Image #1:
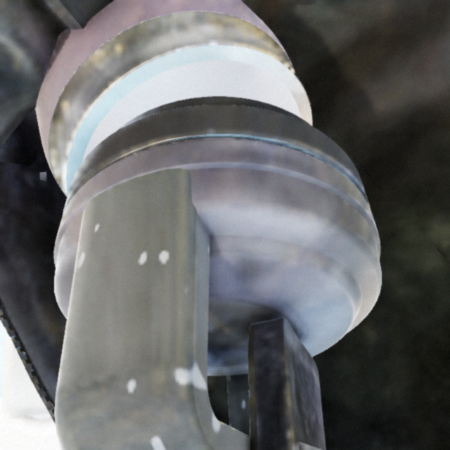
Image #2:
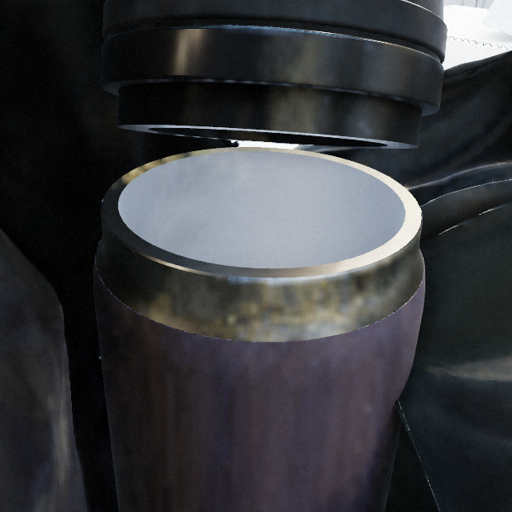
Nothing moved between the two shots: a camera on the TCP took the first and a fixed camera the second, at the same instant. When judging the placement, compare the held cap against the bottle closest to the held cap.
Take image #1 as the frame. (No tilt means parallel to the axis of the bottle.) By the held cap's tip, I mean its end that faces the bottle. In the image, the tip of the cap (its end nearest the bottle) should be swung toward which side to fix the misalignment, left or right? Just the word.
left
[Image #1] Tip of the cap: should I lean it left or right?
Left.
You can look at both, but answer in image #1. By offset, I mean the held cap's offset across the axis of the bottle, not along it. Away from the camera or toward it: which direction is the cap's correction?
Away from the camera.
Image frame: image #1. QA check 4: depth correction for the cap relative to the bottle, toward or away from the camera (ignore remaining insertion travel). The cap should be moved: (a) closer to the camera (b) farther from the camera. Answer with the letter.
b
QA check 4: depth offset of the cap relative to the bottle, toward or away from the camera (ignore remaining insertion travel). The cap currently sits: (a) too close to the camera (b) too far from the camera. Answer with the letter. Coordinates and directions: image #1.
a
